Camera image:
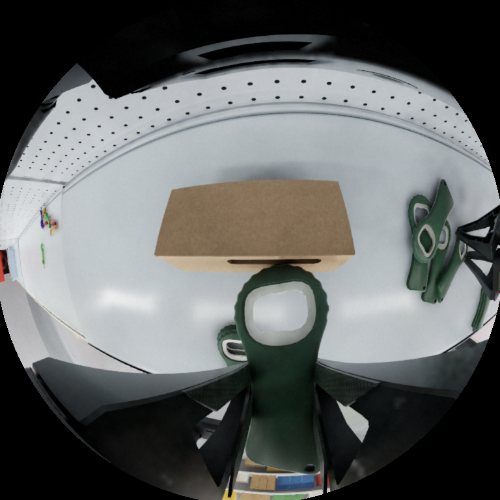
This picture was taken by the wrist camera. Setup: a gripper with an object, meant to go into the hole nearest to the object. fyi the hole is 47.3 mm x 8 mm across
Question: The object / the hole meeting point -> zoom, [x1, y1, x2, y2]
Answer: [140, 220, 380, 460]
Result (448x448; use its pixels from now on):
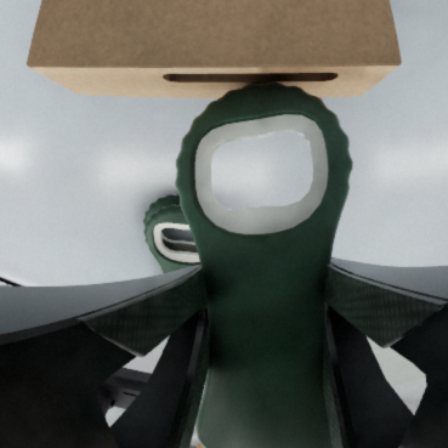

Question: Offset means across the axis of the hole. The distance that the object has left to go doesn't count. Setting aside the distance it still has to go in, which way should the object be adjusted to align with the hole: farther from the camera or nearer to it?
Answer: Nearer

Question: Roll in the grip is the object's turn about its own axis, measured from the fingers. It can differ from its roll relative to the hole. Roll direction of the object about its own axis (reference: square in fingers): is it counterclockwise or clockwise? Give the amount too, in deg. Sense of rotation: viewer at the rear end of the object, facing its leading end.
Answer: Counterclockwise, 14°

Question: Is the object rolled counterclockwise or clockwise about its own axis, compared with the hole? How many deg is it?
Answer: Counterclockwise, 16°

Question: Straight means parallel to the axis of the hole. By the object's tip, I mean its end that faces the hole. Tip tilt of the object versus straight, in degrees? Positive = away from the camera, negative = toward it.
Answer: +12°

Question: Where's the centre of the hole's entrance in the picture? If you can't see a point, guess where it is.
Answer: [250, 77]

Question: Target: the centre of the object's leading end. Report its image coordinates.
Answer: [251, 84]

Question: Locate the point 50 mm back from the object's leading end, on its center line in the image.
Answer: [268, 274]

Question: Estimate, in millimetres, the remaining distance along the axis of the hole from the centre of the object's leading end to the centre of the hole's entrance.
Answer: 1 mm

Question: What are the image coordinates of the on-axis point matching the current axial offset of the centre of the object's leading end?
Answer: [250, 80]
